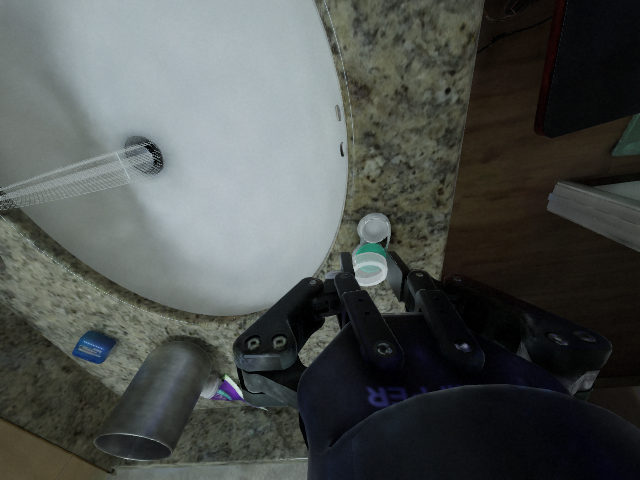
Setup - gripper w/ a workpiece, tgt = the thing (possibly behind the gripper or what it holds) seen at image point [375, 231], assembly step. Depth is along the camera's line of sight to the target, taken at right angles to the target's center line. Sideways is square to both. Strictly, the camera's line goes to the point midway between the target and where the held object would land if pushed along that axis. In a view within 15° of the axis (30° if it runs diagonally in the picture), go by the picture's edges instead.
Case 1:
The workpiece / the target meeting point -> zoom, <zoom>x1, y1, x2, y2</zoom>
<zoom>300, 190, 410, 300</zoom>
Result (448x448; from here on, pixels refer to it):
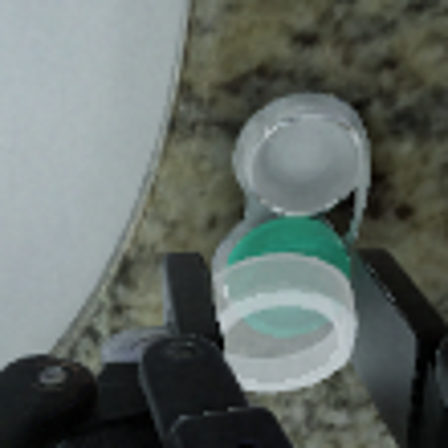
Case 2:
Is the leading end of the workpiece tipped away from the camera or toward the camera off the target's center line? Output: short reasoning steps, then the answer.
If it were straight, the workpiece would be seen about 39° from end-on
It's seen about 49° from end-on
Its rear end leans 49 - 39 = 10° away from the camera, so its leading end points toward the camera
Answer: toward
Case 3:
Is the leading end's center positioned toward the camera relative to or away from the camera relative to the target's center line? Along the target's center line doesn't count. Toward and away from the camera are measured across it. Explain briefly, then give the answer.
Leading end at (271, 310), target at (305, 167)
Gap along the axis ≈ 43.9 mm
Pushed straight on, it lands at (238, 197)
Its miss has a component of 6.2 px away from the camera
Scale that way ≈ 3.63 px/mm
Offset = 6.2 / 3.63 = 1.7 mm
Answer: away
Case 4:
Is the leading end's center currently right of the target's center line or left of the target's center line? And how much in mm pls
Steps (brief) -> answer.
Leading end at (271, 310), target at (305, 167)
Gap along the axis ≈ 43.9 mm
Pushed straight on, it lands at (238, 197)
Its miss has a component of 73.5 px left
Scale that way ≈ 4.34 px/mm
Offset = 73.5 / 4.34 = 16.9 mm
Answer: left, 16.9 mm
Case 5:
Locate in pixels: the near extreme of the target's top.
(289, 118)
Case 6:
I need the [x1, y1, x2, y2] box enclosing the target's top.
[247, 114, 363, 216]
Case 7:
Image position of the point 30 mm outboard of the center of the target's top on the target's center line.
(336, 236)
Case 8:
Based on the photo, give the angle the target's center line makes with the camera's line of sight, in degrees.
31 degrees
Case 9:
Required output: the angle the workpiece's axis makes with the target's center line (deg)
11 degrees
